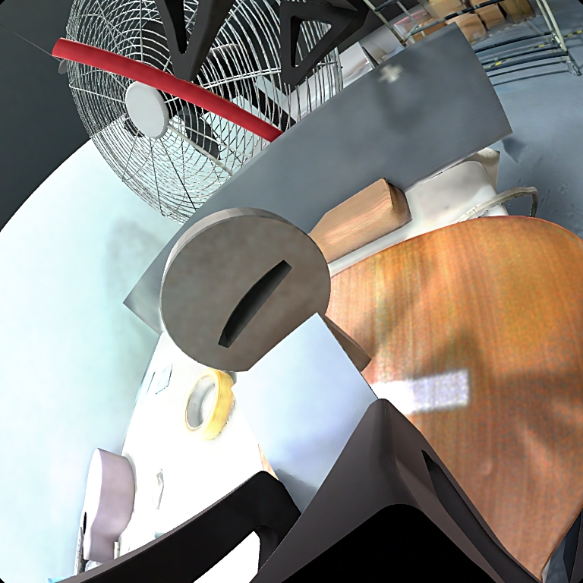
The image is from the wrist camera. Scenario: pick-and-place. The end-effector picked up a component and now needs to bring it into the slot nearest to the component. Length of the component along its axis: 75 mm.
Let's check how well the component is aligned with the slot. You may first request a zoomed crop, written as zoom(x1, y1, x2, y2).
zoom(70, 180, 410, 520)
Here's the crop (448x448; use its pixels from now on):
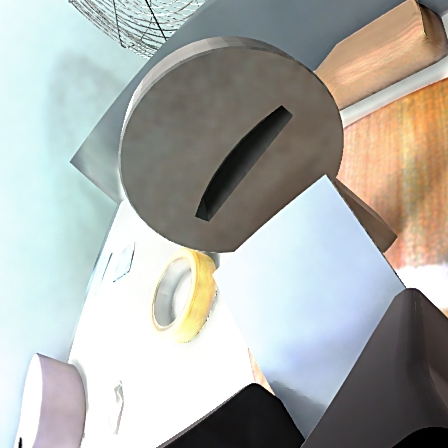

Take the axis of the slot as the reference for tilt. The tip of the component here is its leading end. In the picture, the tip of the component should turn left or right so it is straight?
right

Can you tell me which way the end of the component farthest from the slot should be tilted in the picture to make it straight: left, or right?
Left

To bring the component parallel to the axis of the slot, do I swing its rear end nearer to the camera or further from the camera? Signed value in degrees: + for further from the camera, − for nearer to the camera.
-26

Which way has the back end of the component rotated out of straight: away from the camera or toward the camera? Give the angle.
Away from the camera, 26°

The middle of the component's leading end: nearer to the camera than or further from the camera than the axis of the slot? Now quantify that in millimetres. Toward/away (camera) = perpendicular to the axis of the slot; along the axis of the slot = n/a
further, 0.6 mm

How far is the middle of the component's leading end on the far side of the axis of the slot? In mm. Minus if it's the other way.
0.6

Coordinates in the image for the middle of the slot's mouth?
(237, 164)

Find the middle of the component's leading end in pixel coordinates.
(263, 230)

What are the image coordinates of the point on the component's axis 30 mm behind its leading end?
(342, 361)

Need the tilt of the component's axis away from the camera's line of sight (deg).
68 deg

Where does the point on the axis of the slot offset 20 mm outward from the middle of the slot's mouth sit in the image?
(255, 208)

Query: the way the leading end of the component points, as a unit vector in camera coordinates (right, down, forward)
[-0.49, -0.71, 0.51]

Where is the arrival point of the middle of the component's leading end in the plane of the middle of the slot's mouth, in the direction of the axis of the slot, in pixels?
(237, 166)

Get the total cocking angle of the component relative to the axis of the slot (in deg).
27 deg
